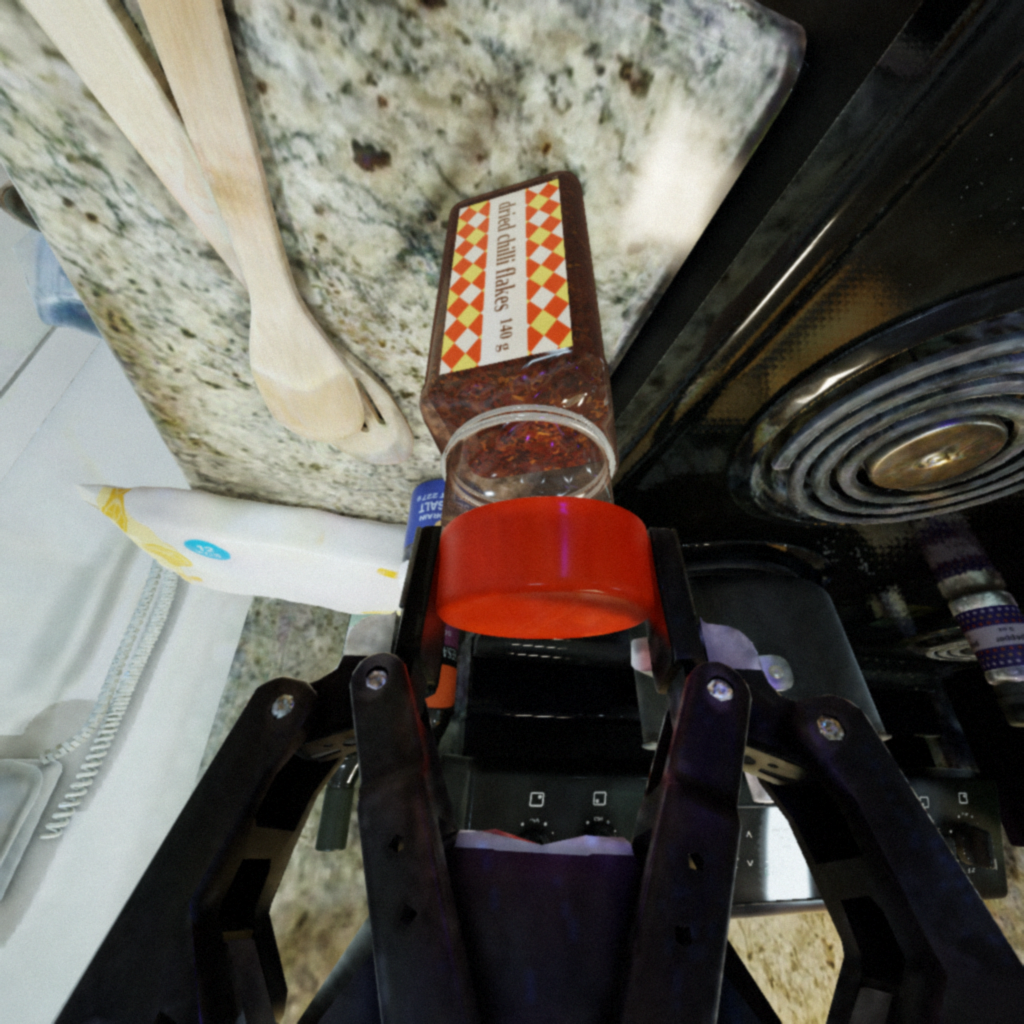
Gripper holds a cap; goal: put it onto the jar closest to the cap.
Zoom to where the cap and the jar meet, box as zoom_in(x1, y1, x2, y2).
zoom_in(350, 370, 690, 710)
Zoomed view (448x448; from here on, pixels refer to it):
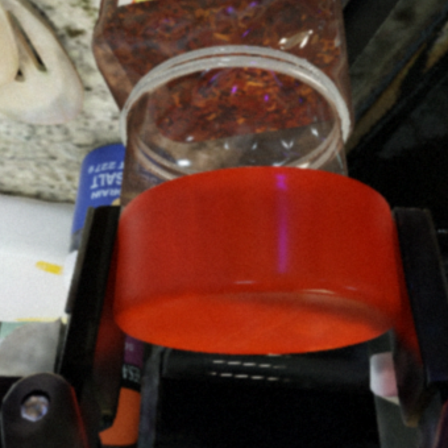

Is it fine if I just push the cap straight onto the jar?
Not yet. Tilt the cap's tail end 4.0° closer to the camera, pivoting on its leading end. Move the cap 4.0 mm left and 2.5 mm farther from the camera. Then slide it straight on.

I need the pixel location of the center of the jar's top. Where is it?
x=234, y=213

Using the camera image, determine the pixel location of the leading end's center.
x=253, y=225

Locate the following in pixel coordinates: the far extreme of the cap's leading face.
x=252, y=268

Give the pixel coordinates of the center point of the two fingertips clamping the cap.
x=255, y=219

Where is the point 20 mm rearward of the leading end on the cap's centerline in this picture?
x=255, y=319

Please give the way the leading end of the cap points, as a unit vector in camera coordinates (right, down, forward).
[0.01, -0.90, 0.44]

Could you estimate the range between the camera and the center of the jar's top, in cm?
13.1 cm

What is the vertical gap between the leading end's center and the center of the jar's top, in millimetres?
4.4 mm

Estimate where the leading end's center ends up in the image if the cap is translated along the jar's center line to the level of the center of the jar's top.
x=252, y=207

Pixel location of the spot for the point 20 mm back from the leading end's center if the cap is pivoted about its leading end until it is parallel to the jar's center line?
x=255, y=317
